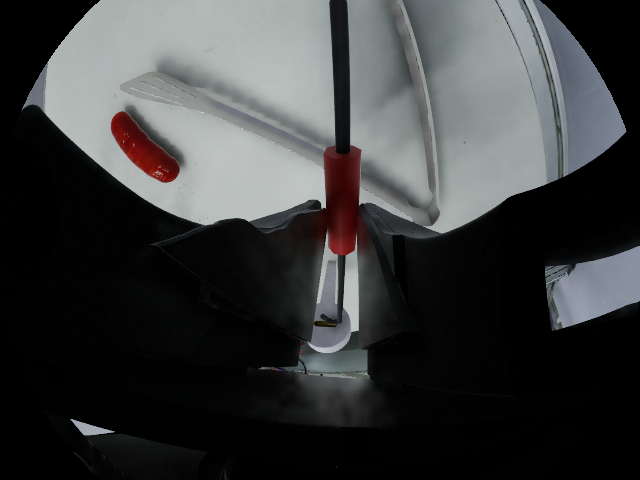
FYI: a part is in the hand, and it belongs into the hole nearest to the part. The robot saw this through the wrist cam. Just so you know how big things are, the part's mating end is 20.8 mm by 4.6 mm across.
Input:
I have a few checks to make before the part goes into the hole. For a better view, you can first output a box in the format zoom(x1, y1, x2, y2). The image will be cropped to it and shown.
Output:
zoom(290, 260, 390, 360)
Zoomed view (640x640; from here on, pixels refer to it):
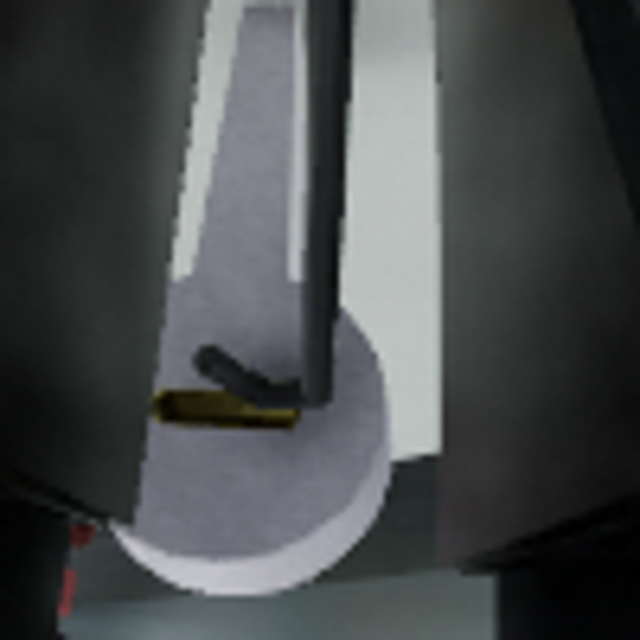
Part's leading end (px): x=266, y=401
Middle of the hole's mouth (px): x=224, y=409
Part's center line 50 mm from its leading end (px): x=261, y=245
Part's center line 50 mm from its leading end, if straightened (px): x=218, y=257
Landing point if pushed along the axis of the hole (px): x=269, y=410
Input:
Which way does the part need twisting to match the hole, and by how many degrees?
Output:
Counterclockwise, 6.3°
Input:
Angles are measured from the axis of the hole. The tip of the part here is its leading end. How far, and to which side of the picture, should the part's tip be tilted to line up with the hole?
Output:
6.3° to the right
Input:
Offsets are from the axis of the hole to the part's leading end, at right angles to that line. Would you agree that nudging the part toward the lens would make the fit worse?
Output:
Yes
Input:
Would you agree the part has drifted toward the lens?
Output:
Yes
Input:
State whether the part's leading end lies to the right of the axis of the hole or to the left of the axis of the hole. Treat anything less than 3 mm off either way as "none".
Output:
Right
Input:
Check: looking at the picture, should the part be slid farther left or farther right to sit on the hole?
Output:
Farther left
